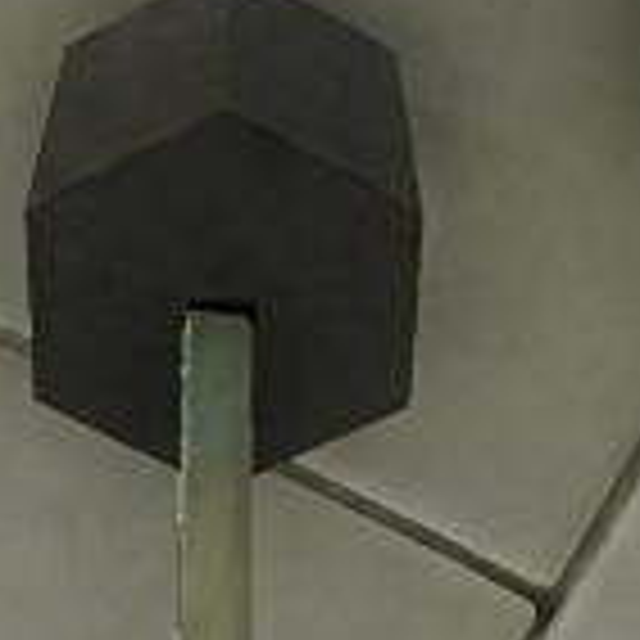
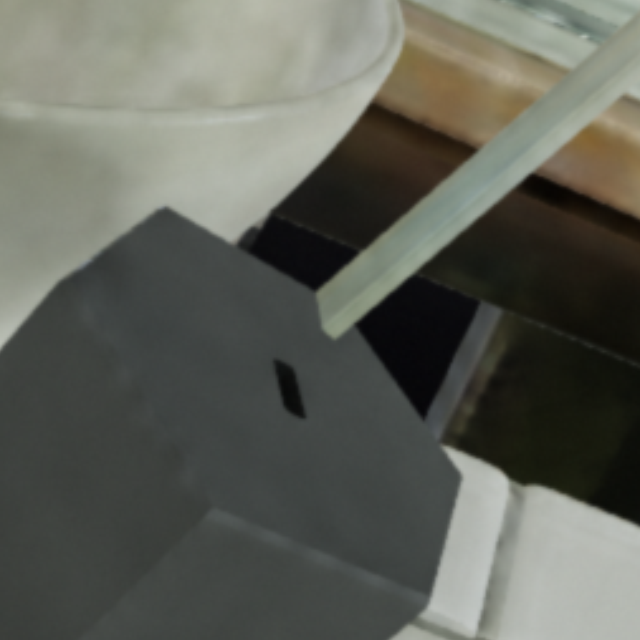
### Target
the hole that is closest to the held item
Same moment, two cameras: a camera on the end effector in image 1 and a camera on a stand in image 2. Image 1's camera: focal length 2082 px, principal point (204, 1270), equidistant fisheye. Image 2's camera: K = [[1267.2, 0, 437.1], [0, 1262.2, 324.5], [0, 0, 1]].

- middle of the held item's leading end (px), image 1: (217, 320)
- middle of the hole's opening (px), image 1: (222, 310)
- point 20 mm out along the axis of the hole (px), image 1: (218, 428)
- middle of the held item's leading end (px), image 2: (325, 315)
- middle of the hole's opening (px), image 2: (289, 388)
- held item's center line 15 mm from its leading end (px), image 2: (495, 169)
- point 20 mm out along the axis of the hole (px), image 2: (487, 189)
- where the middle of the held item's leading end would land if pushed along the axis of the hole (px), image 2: (264, 377)
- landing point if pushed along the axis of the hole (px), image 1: (219, 285)
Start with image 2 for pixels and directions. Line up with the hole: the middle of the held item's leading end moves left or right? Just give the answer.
right
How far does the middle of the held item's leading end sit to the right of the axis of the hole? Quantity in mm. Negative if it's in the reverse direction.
-1.7
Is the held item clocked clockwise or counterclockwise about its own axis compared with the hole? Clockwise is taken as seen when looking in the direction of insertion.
clockwise
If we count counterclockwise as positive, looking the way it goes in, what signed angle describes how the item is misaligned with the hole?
-8°
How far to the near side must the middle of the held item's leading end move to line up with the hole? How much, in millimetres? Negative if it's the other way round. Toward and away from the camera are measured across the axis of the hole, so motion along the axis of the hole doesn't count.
-1.6
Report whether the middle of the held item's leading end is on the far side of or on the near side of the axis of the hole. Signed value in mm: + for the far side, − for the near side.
-1.6
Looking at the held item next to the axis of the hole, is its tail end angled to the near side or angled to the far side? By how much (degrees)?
4 degrees to the far side
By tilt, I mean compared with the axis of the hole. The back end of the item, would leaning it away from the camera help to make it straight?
No
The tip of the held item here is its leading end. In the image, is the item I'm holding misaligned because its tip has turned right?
No
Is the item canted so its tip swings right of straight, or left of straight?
Left
